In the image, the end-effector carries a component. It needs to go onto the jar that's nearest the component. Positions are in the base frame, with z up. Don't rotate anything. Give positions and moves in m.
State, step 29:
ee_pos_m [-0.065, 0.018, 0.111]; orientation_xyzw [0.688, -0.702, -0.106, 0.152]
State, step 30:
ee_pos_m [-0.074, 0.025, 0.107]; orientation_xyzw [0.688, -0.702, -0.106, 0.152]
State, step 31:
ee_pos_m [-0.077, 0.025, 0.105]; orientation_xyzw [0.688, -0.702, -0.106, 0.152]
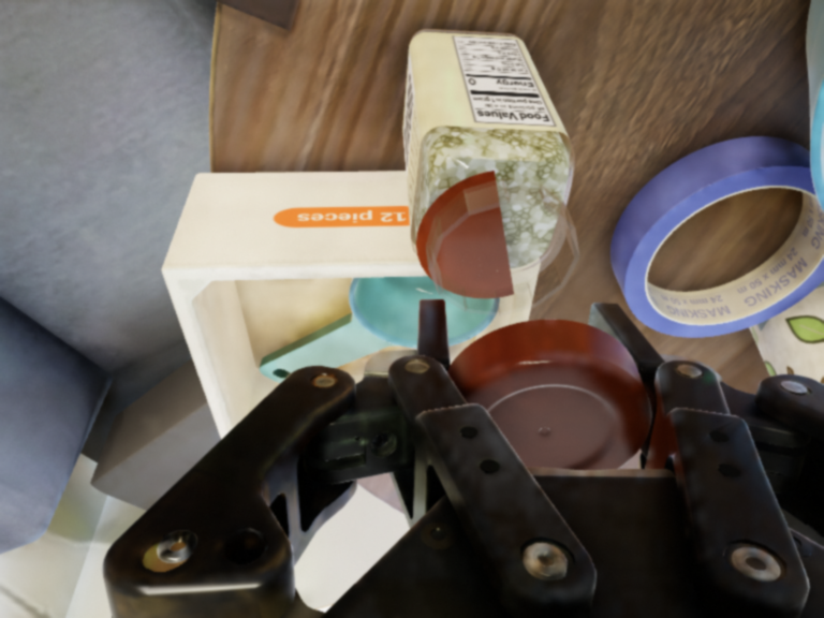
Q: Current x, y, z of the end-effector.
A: [-0.077, 0.025, 0.105]
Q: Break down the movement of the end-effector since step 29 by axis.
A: [-0.012, 0.007, -0.006]
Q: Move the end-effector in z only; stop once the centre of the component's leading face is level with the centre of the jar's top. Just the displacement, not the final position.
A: [0.000, 0.000, -0.034]
